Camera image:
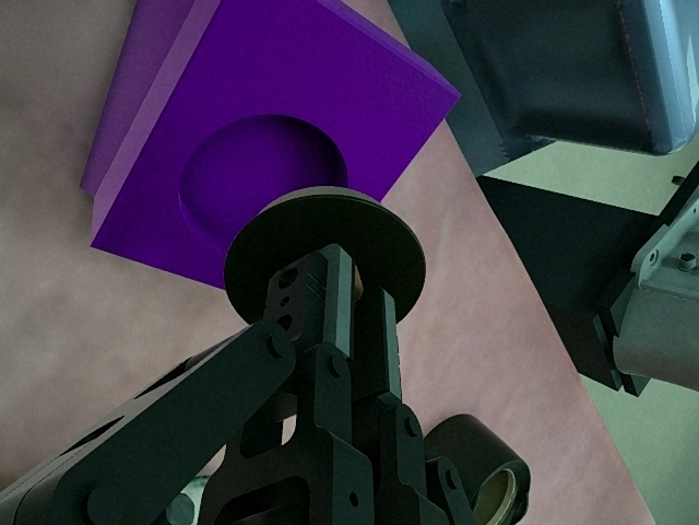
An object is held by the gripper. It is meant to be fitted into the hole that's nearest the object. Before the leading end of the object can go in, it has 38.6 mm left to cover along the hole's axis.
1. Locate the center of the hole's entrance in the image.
(266, 193)

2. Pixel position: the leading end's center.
(324, 252)

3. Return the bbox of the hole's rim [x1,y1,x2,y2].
[178, 114, 347, 261]

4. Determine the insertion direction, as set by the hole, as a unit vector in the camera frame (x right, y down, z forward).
[-0.27, -0.61, 0.74]

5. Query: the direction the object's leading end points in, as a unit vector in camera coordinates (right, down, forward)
[-0.07, -0.64, 0.77]

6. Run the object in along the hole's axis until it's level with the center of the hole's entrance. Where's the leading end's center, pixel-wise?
(298, 188)
